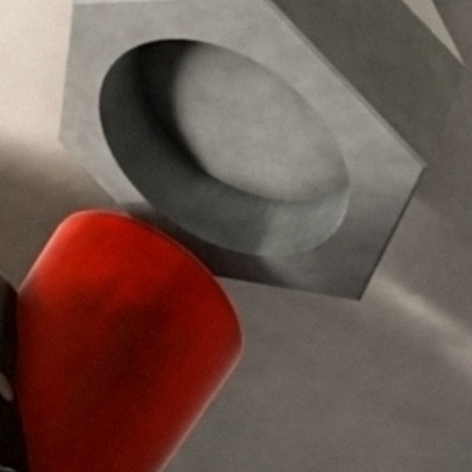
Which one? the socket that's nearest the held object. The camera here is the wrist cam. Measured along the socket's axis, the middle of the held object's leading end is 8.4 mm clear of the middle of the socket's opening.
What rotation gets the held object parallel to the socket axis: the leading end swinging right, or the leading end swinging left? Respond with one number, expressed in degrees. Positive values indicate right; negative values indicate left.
-1

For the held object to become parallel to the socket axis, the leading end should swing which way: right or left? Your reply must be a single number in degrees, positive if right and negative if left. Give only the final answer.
-1

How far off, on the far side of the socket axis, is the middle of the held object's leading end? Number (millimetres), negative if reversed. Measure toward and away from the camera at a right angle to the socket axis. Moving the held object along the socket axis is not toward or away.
41

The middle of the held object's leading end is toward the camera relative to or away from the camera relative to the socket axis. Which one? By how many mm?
Away, 41 mm

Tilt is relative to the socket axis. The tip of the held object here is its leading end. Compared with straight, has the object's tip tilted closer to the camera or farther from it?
Closer to the camera.

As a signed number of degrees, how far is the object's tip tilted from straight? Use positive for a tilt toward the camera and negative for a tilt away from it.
+3°

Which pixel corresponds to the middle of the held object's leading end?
[147, 289]

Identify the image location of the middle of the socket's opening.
[215, 152]

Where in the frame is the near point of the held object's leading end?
[180, 240]

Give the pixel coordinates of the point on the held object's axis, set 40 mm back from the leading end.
[42, 447]

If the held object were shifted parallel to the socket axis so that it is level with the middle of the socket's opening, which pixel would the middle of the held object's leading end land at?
[165, 262]

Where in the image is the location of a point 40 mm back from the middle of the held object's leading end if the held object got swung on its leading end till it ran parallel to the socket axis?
[48, 446]

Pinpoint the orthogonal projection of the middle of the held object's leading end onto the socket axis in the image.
[196, 180]

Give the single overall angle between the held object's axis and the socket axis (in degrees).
3 degrees

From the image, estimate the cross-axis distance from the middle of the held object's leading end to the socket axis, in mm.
41 mm
